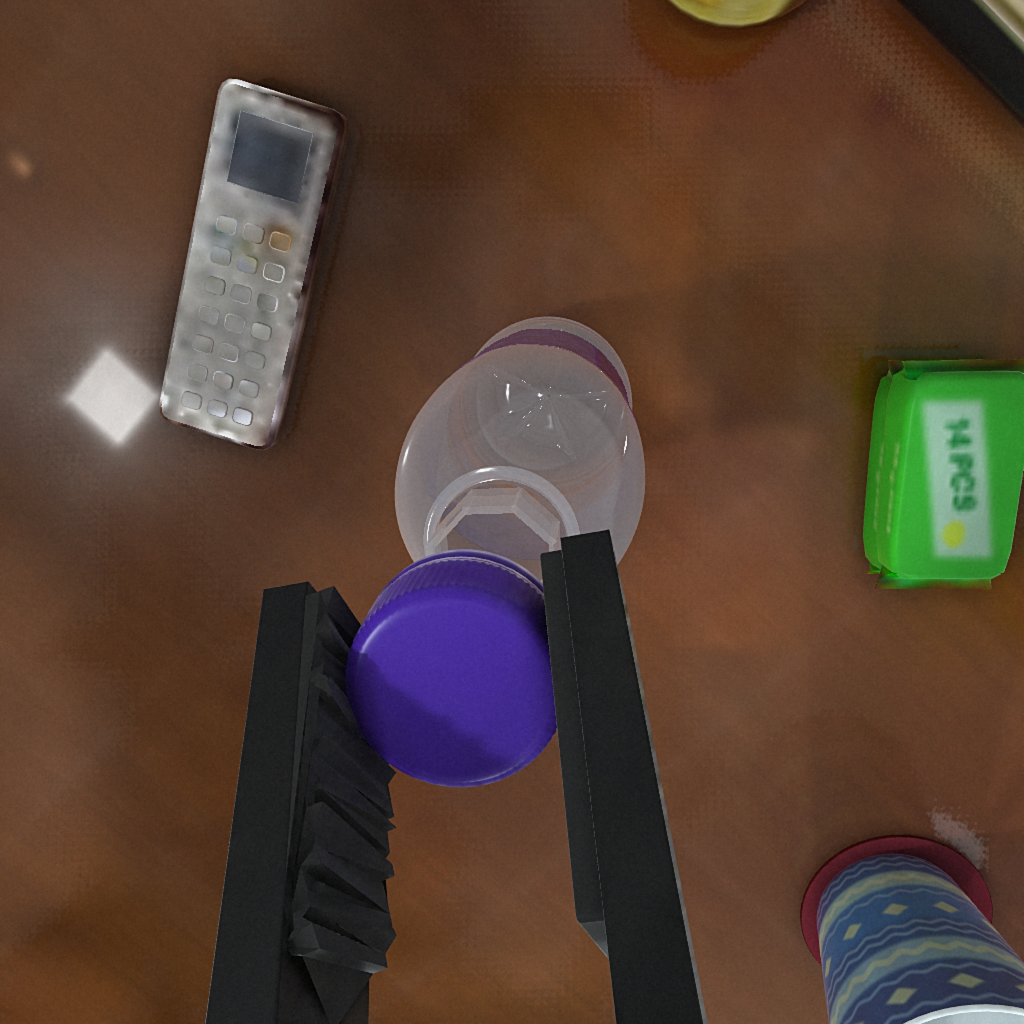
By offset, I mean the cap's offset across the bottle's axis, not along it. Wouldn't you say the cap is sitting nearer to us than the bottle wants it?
No

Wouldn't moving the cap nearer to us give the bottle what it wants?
Yes

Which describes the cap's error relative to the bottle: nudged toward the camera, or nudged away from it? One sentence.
It's nudged away from the camera.
